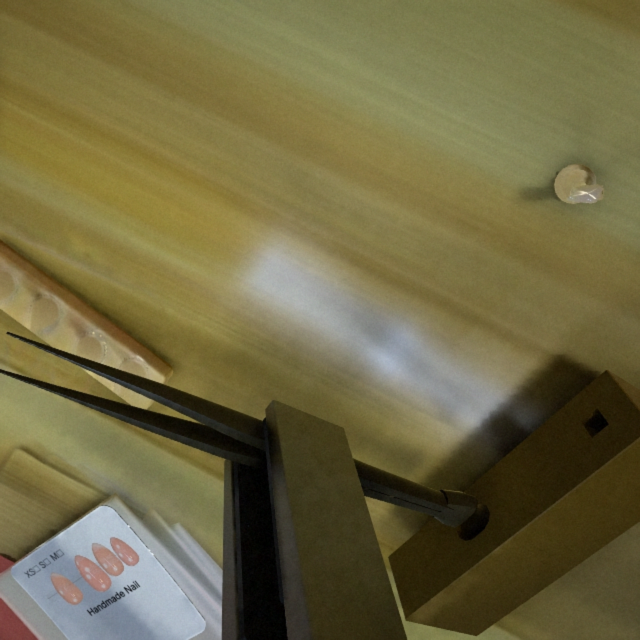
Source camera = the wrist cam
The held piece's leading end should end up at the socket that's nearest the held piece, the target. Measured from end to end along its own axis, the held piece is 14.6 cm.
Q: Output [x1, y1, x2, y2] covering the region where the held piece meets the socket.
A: [350, 430, 560, 640]
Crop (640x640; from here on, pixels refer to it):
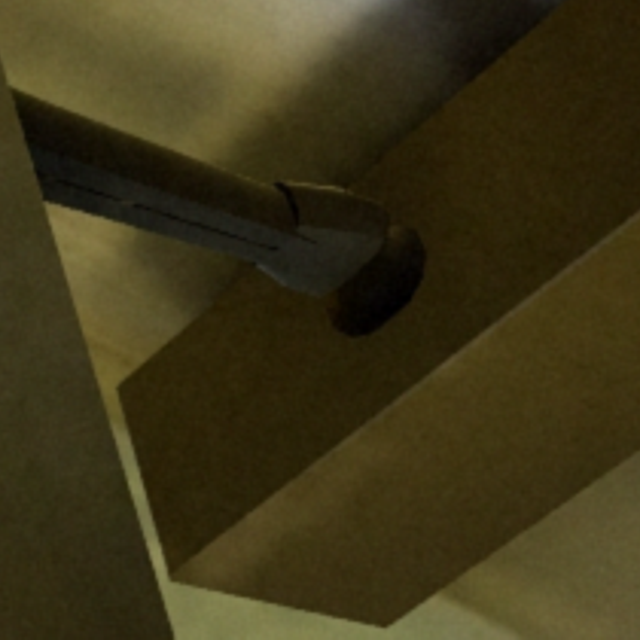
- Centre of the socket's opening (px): [375, 282]
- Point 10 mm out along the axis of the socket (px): [312, 260]
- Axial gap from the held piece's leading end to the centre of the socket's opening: 6.9 mm
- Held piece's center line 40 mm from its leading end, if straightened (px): [73, 152]
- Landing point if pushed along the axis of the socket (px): [398, 267]
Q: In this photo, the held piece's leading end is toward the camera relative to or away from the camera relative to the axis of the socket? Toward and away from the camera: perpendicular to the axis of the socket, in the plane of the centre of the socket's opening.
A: Toward
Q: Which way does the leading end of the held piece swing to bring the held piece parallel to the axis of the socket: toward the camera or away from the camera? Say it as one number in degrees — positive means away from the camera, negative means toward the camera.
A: +1.0
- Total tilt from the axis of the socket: 1.0 degrees
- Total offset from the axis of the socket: 3.4 mm
